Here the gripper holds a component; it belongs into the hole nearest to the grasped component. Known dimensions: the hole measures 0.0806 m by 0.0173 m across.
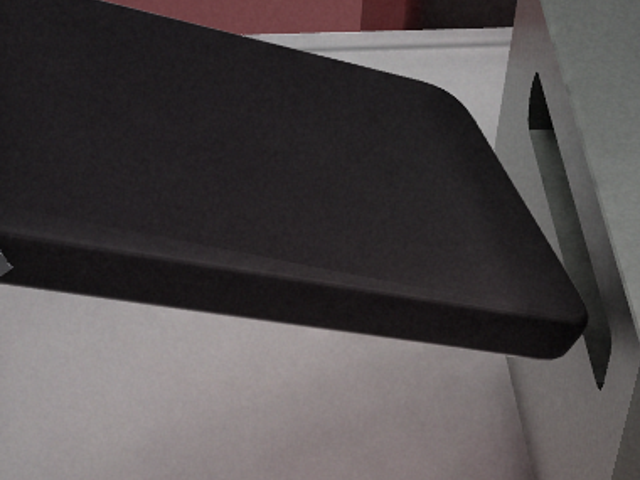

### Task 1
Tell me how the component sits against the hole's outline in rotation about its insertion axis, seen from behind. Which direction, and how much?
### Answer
Counterclockwise, 3.0 degrees
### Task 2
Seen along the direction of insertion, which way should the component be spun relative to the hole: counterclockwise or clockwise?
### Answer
It should be spun clockwise.
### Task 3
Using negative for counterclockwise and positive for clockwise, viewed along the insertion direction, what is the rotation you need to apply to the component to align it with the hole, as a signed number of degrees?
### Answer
+3.0°
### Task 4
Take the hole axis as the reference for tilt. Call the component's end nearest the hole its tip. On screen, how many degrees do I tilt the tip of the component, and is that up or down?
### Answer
10.1°, up
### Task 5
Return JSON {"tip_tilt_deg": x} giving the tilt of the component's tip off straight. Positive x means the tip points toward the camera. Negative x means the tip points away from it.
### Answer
{"tip_tilt_deg": -31.3}
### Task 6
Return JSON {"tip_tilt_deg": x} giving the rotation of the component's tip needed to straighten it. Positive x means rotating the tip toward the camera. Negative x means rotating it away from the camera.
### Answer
{"tip_tilt_deg": 31.3}
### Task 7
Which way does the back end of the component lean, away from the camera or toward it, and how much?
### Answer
Toward the camera, 31.3 degrees.
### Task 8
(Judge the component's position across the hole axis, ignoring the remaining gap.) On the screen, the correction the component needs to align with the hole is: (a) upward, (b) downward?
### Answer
(b) downward
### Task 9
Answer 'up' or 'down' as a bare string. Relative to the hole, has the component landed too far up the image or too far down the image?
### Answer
up
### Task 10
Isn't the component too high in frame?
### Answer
Yes
